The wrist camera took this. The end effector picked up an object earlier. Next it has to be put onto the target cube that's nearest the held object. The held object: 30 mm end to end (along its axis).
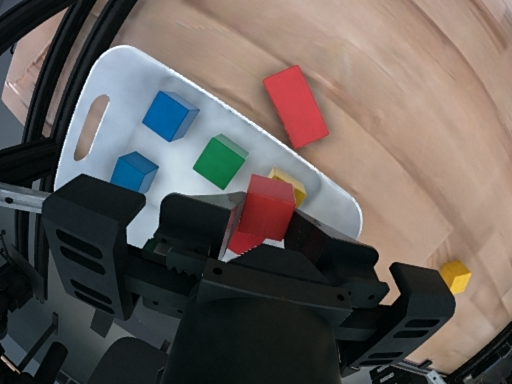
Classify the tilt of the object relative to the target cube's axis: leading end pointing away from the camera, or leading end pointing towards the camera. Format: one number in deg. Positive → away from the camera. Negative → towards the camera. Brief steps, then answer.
Leading end at (266, 196)
30 mm back along its center line: (265, 218)
If it were straight, that would be at (265, 213)
The difference has a component of 5.1 px away from the camera
At about 1.48 px/mm, that's 5.1 / 1.48 = 3.4 mm
Its rear end leans asin(3.4 / 30) = 7° that way, so its leading end points towards the camera
Answer: -7
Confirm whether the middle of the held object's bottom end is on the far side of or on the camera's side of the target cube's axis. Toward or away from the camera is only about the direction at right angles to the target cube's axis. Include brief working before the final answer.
Leading end at (266, 196), target cube at (280, 201)
Gap along the axis ≈ 9.0 mm
Pushed straight on, it lands at (267, 192)
Its miss has a component of 8.2 px towards the camera
Scale that way ≈ 1.23 px/mm
Offset = 8.2 / 1.23 = 6.7 mm
Answer: Camera's side
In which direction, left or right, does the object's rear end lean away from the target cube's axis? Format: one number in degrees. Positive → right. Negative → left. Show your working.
Leading end at (266, 196)
30 mm back along its center line: (265, 218)
If it were straight, that would be at (265, 213)
The difference has a component of 0.6 px right
At about 1.64 px/mm, that's 0.6 / 1.64 = 0.4 mm
Its rear end leans asin(0.4 / 30) = 1° that way, so its leading end points left
Answer: +1
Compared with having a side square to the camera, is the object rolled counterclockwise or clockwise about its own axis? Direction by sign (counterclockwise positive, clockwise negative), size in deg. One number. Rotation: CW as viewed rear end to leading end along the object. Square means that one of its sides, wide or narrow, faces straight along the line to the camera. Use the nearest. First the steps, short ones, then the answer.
Across its leading end, its midline runs from (246, 191) to (286, 201)
Square to the camera, that would run from (246, 195) to (287, 197)
So it's rolled about 13° clockwise
Answer: -13
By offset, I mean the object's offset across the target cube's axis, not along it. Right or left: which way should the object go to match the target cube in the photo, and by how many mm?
Right, 9.9 mm
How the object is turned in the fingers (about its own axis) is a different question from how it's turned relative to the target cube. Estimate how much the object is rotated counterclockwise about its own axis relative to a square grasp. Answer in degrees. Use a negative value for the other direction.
+2
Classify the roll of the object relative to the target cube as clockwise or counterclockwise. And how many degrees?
Counterclockwise, 16°
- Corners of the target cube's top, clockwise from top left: (274, 174), (307, 195), (285, 225), (253, 206)
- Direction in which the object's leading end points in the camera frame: [0.06, -0.44, 0.90]
